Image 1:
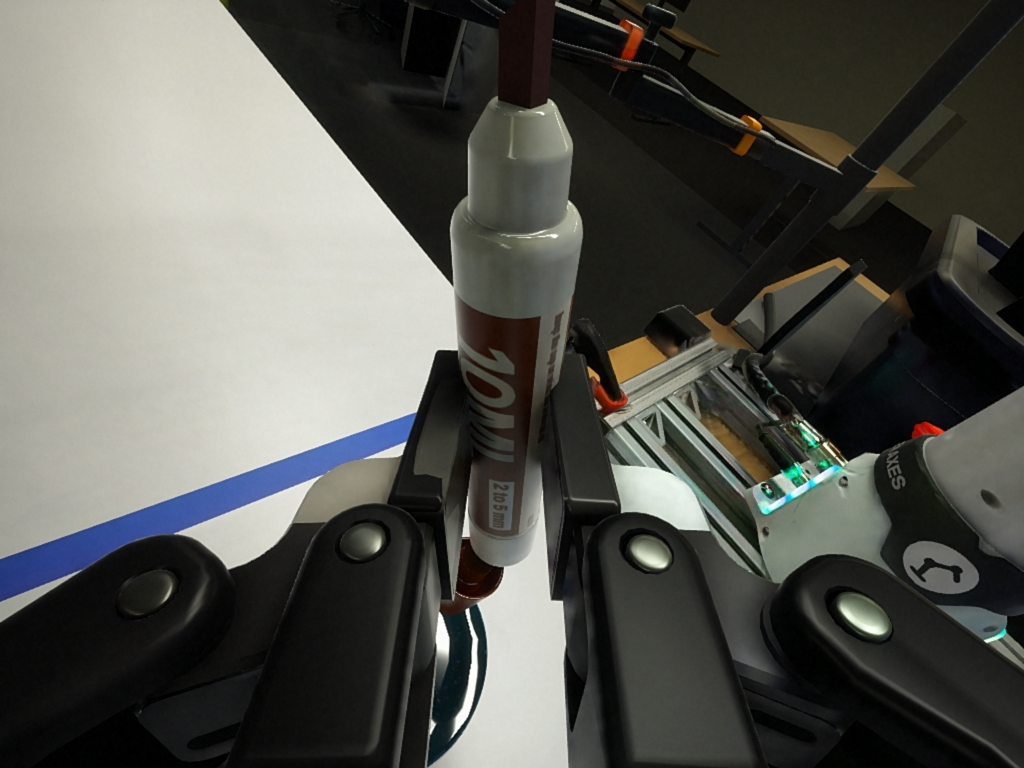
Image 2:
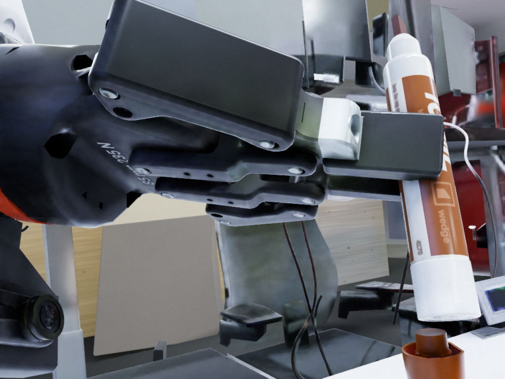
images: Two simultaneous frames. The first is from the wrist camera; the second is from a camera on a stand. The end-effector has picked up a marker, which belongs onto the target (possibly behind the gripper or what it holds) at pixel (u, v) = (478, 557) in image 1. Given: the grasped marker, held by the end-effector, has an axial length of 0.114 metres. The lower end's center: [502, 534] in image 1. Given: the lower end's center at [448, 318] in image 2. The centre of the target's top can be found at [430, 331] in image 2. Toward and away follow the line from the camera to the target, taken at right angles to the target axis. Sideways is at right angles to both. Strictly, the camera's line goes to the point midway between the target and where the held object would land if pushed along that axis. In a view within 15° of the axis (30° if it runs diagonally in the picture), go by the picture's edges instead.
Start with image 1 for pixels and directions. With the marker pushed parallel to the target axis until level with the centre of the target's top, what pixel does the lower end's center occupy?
[496, 541]
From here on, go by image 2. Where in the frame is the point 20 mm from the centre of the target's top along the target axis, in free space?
[422, 267]
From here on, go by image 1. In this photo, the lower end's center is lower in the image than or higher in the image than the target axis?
Higher
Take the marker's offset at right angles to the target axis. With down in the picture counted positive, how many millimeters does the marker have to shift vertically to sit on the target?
5.0 mm
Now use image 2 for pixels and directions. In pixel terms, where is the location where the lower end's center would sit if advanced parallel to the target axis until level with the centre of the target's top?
[451, 335]
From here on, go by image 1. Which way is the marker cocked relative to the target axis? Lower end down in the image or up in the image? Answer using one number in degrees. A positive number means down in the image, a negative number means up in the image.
1
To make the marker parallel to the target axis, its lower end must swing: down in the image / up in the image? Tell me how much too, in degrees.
1° up
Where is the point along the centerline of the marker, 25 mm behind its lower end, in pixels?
[504, 486]
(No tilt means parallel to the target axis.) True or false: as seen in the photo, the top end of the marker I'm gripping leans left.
True
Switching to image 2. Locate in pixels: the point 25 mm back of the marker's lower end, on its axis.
[435, 238]
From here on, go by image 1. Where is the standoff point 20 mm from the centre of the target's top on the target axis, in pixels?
[504, 526]
